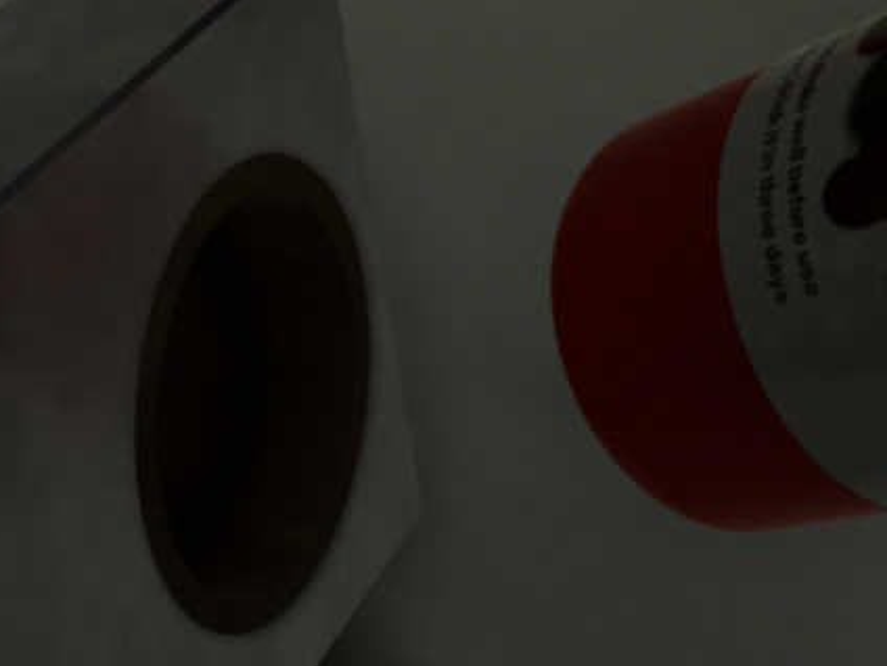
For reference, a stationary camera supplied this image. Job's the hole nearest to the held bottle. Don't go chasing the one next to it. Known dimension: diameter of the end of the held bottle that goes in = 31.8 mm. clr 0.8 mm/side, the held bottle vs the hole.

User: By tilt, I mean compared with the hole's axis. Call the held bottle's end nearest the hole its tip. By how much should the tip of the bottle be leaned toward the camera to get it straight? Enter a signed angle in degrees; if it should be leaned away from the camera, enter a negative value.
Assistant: 22°
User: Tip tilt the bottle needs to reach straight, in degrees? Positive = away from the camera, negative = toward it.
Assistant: -22°
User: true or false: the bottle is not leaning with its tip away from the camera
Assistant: false
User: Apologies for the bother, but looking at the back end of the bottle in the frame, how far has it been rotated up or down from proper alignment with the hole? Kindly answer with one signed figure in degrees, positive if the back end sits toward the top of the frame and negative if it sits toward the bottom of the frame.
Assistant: +17°
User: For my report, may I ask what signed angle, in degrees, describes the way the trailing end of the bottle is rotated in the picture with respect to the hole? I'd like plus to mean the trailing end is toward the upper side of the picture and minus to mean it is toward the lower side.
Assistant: +17°
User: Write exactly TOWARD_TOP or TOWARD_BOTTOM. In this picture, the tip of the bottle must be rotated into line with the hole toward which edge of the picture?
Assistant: TOWARD_TOP
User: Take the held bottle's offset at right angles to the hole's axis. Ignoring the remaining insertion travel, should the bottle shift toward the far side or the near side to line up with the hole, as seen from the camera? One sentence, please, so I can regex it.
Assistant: It should shift toward the near side.
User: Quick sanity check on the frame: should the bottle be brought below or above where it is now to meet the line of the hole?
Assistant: Below
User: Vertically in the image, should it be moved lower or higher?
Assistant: Lower
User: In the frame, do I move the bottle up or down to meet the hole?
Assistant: down
